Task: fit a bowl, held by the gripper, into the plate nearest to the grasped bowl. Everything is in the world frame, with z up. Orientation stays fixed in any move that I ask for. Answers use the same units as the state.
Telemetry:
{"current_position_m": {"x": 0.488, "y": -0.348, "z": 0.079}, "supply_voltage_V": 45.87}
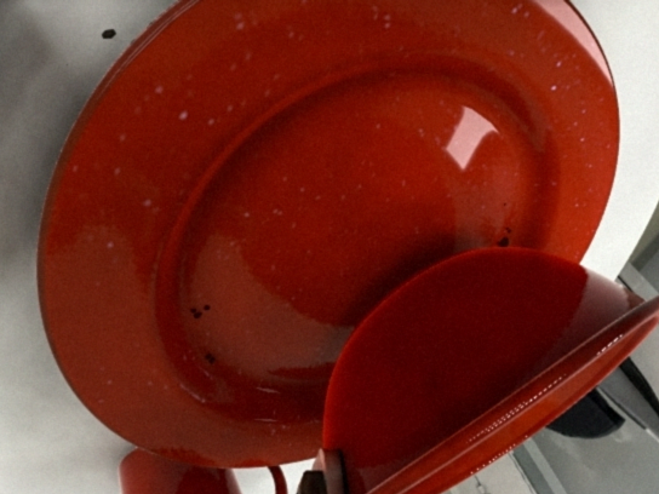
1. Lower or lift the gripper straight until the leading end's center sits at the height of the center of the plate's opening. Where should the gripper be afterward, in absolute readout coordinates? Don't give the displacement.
{"x": 0.488, "y": -0.348, "z": 0.075}
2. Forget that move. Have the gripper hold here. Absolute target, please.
{"x": 0.488, "y": -0.348, "z": 0.079}
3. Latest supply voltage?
45.87 V
